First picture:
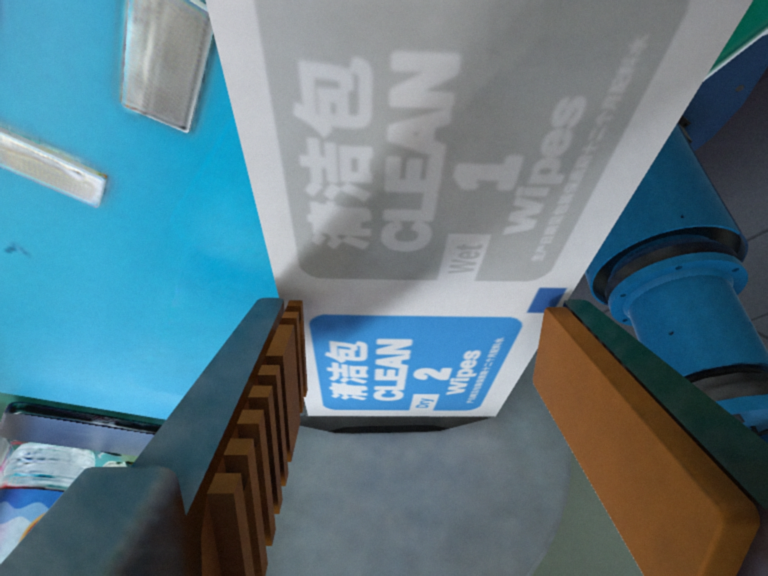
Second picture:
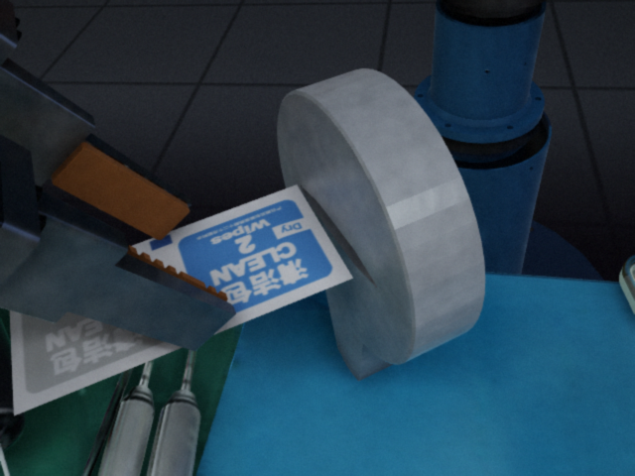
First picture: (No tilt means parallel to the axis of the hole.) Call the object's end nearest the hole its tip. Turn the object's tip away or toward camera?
away

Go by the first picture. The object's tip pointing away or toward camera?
toward

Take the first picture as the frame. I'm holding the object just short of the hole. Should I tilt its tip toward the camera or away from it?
Away from the camera.

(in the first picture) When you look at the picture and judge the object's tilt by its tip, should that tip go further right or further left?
The tip should go further right.

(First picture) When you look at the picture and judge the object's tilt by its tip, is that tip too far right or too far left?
The tip is too far left.

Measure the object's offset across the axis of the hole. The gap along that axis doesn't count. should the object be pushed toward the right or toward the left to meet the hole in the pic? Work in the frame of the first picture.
toward the left

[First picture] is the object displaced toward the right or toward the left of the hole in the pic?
toward the right

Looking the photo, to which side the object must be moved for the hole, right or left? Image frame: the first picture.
Left
